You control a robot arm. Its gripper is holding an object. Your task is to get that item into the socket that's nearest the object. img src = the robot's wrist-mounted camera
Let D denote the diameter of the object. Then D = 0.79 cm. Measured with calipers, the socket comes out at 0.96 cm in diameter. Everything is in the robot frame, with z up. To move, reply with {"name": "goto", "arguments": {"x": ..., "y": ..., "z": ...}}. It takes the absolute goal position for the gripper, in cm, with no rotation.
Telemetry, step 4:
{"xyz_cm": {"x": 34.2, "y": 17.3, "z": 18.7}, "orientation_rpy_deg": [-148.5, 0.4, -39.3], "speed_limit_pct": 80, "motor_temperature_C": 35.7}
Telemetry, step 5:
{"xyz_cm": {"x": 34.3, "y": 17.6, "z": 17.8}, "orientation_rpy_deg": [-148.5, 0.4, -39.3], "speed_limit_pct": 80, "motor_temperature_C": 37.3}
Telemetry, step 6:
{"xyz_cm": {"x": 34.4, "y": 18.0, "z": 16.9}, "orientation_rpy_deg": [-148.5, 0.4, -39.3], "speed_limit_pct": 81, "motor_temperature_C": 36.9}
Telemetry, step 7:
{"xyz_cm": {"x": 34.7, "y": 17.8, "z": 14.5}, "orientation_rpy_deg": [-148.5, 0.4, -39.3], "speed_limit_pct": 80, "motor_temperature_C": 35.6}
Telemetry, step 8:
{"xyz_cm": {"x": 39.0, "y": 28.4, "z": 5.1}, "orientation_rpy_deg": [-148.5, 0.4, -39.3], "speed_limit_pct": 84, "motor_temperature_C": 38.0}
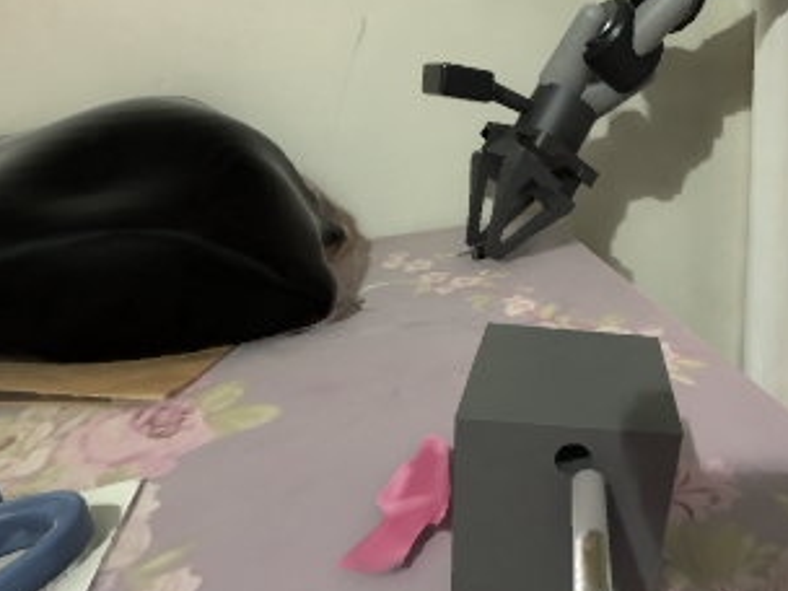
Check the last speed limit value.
84%
